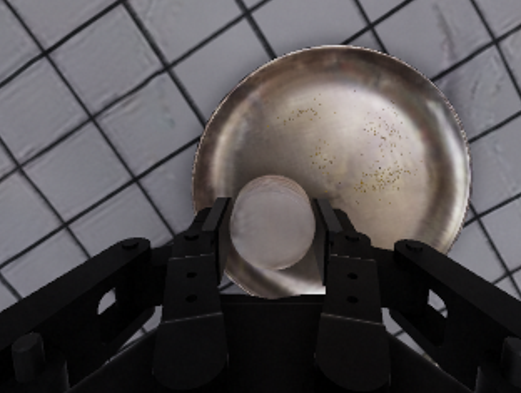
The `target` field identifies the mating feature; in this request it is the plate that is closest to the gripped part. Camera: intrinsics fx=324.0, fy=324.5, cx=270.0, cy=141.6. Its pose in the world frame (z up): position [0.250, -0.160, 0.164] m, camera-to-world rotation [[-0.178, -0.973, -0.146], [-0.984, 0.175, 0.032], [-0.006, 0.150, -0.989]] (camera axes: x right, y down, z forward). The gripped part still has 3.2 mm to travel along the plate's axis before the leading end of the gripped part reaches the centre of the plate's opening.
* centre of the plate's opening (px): [333, 189]
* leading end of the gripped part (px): [272, 213]
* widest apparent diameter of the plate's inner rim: 273 px
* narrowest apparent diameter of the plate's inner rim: 259 px
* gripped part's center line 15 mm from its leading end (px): [272, 226]
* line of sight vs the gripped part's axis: 23 degrees
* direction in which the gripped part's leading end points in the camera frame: [0.01, -0.19, 0.98]
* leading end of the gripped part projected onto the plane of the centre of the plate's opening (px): [272, 210]
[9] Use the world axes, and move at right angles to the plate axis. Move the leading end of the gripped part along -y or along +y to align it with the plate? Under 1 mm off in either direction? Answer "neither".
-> -y
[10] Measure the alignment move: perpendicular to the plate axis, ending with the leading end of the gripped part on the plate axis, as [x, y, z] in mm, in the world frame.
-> [5.3, -31.7, 0.0]
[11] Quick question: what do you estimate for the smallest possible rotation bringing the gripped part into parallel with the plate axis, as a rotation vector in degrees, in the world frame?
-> [1, 2, 0]
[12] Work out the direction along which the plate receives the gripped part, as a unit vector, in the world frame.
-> [0.00, 0.00, -1.00]
